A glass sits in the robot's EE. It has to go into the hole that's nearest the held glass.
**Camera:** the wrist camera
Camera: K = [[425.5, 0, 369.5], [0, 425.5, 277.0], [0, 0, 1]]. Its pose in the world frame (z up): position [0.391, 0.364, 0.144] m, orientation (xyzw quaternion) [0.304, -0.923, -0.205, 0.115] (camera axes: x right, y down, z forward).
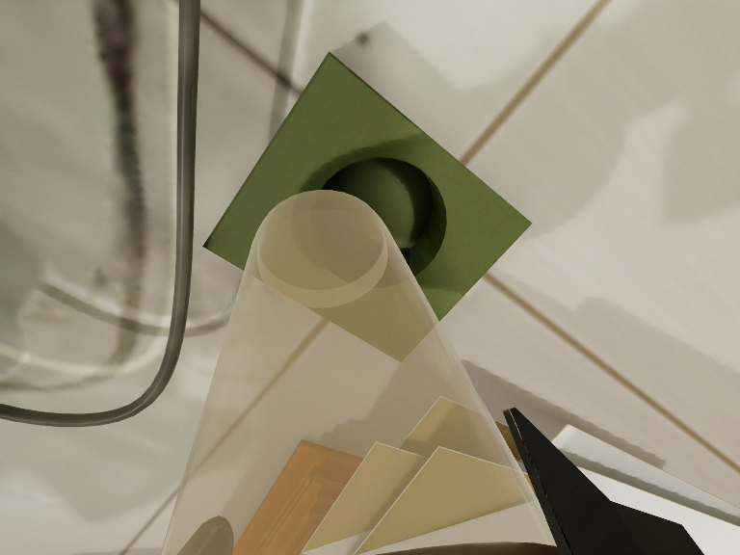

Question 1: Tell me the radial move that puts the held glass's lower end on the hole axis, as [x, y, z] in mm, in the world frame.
[-15.3, -11.6, 0.0]

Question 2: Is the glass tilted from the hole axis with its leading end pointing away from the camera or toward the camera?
toward

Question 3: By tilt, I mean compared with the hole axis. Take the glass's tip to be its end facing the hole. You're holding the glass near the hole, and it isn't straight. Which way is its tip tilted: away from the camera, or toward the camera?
toward

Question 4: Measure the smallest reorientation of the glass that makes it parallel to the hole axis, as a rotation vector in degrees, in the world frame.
[10, 13, 0]

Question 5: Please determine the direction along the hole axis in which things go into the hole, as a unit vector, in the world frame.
[0.00, 0.00, -1.00]

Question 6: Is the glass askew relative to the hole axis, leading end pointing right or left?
left

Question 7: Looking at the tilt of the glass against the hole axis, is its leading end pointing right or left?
left

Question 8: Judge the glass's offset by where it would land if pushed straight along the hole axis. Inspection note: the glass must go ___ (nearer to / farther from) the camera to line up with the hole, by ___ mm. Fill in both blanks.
Farther from, 2.3 mm
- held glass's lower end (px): (322, 244)
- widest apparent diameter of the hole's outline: 138 px
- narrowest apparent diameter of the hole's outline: 129 px
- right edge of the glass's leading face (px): (385, 234)
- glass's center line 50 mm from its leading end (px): (338, 382)
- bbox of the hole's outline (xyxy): [309, 157, 446, 287]
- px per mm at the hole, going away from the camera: 2.7
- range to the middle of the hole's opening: 14.7 cm
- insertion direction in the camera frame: [-0.09, -0.45, 0.89]
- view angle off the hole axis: 21°
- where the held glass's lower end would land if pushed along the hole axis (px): (322, 228)
